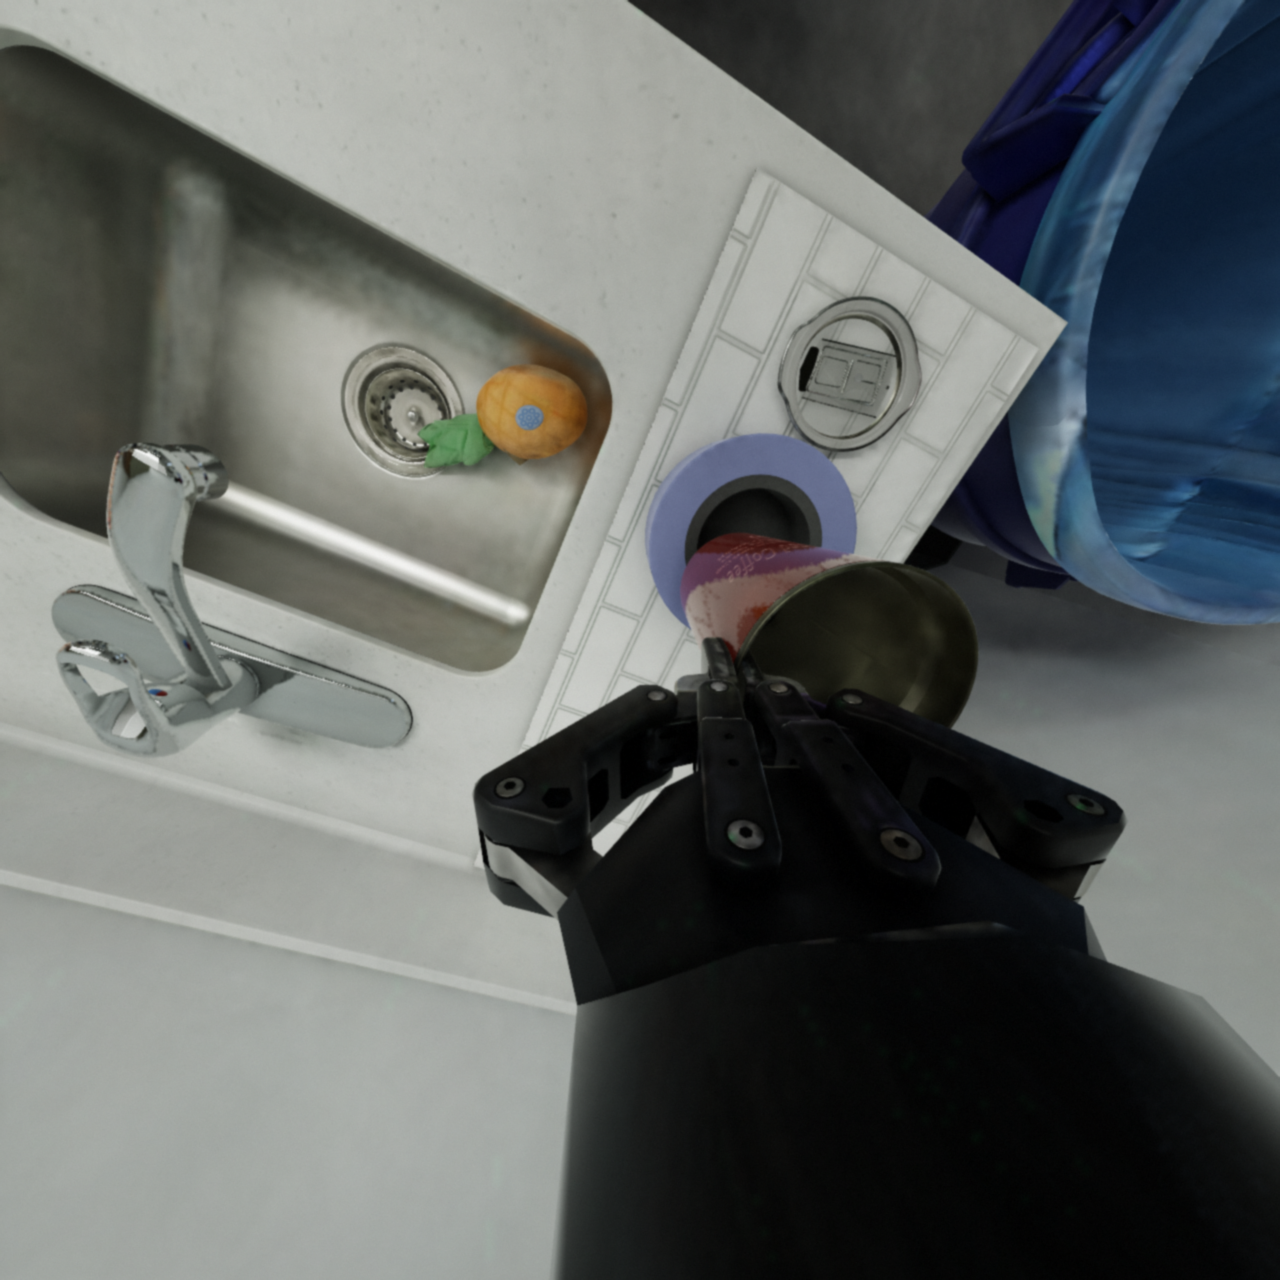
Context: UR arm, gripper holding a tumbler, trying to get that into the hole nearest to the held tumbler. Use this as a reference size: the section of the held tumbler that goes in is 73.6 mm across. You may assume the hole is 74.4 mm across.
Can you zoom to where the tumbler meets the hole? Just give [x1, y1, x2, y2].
[550, 350, 920, 720]
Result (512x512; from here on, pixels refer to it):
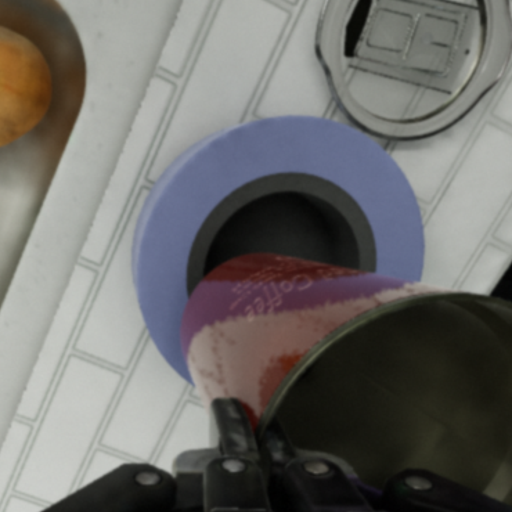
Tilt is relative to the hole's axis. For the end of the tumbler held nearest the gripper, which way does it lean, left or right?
right
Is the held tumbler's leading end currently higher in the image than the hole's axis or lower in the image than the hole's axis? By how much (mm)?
Lower, 22.0 mm
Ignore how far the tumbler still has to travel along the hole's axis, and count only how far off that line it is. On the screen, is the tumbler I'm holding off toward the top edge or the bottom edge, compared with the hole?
bottom
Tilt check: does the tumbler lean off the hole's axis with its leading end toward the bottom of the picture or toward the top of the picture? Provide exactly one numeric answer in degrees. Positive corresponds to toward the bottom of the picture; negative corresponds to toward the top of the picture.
1
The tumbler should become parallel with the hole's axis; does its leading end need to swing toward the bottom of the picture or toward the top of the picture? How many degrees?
Up, 1°
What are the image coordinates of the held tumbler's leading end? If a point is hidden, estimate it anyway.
(254, 329)
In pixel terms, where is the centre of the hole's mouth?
(281, 274)
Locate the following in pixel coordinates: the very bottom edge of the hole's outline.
(274, 349)
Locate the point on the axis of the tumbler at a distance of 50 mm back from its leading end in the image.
(292, 361)
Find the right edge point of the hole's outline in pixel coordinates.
(358, 273)
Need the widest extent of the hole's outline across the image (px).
165 px
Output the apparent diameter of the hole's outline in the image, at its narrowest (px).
148 px
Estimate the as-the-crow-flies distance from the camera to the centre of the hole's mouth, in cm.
30.7 cm
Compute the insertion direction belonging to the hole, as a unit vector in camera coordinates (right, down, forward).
[-0.05, -0.37, 0.93]
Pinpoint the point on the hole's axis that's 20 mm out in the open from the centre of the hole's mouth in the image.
(294, 282)
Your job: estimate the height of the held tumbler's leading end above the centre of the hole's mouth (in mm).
16.7 mm
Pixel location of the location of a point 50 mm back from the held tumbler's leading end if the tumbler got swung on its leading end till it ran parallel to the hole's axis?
(285, 363)
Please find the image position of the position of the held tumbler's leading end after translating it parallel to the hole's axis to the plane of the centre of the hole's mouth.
(245, 320)
